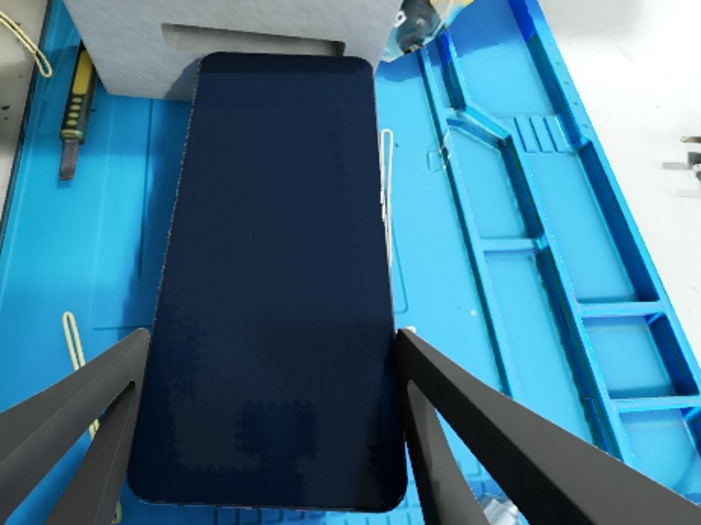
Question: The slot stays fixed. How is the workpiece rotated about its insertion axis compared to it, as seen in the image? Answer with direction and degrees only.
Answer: counterclockwise 4 degrees

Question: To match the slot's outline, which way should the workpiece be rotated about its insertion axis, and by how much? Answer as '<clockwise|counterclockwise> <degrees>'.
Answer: clockwise 4

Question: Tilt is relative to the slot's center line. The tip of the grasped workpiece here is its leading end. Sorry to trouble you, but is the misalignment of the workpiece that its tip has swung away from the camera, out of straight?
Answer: Yes

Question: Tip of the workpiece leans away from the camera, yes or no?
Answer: Yes

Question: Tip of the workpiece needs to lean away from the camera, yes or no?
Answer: No

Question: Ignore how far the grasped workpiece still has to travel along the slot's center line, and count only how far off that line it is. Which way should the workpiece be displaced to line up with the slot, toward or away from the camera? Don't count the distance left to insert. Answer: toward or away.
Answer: toward

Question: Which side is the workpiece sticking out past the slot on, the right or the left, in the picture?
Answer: right
